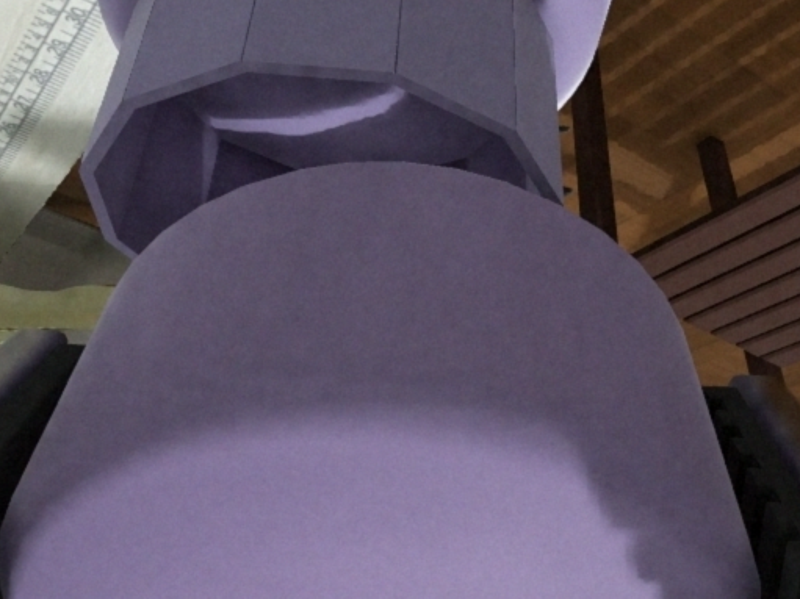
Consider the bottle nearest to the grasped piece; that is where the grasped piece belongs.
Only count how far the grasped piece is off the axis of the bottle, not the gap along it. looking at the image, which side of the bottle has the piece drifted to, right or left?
right
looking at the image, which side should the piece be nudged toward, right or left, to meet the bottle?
left
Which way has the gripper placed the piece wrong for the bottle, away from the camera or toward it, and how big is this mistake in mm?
Away from the camera, 3 mm.
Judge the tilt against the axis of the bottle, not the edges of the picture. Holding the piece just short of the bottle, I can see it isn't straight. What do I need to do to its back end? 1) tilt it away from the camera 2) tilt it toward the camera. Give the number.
1
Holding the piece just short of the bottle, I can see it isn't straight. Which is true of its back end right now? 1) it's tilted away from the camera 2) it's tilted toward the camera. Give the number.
2
